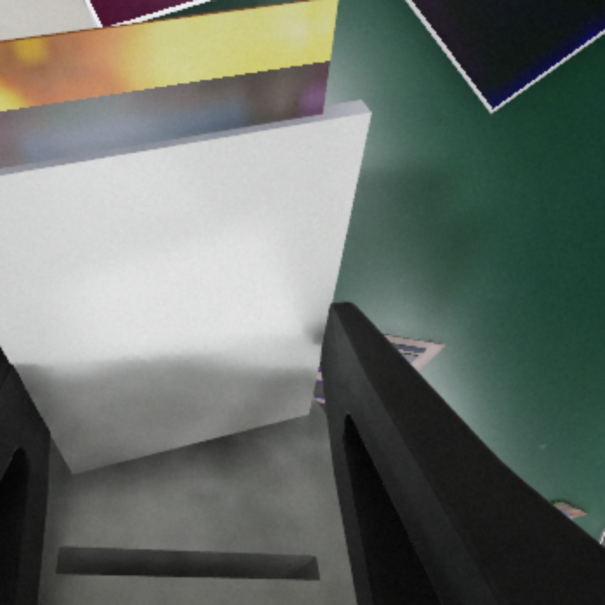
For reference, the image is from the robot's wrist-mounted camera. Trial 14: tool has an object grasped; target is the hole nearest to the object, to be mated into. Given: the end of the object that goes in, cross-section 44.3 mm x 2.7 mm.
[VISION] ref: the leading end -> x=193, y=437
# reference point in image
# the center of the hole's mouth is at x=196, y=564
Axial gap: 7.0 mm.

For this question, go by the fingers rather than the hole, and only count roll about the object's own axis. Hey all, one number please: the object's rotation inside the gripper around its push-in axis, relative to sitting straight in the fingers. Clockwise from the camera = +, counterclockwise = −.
-11°
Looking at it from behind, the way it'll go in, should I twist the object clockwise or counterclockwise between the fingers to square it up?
clockwise
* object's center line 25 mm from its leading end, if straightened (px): x=236, y=362
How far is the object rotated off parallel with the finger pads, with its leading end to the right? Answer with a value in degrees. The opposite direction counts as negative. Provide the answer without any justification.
0
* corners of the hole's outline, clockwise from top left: x=59, y=546, x=316, y=555, x=320, y=580, x=55, y=574
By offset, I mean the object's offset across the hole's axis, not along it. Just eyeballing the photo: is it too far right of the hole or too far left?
It's too far left.
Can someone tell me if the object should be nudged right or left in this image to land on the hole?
It should be nudged right.
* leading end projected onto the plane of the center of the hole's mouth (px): x=183, y=453
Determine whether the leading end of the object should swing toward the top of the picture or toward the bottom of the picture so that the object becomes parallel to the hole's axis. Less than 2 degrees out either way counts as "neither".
neither
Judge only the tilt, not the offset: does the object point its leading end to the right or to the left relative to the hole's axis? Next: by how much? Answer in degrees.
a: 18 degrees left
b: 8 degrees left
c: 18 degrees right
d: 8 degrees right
c
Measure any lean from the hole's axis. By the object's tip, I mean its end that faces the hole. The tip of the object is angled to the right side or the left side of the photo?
It is angled to the right side.
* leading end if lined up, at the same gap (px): x=207, y=551
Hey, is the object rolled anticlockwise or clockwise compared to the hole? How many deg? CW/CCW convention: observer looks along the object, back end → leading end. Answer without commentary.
12 degrees anticlockwise
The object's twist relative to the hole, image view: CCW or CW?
CCW
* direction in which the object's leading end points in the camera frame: [0.01, 0.64, 0.77]
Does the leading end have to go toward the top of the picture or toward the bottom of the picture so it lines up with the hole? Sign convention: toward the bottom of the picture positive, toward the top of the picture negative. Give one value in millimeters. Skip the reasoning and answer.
19.7
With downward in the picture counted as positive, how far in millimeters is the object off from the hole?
-19.7 mm
